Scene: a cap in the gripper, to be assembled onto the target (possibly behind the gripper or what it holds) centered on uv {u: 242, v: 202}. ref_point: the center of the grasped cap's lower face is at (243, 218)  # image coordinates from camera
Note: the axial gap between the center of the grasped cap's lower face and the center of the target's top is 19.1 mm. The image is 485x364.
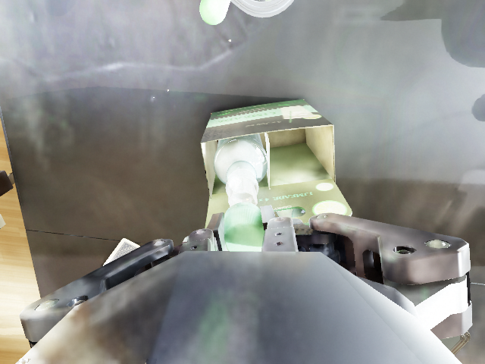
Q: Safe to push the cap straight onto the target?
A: Yes. It's lined up and straight, so guide it straight on.
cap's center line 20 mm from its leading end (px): (245, 238)
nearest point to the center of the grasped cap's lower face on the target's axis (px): (243, 218)
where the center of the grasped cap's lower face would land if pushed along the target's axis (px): (242, 202)
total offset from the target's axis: 0 mm
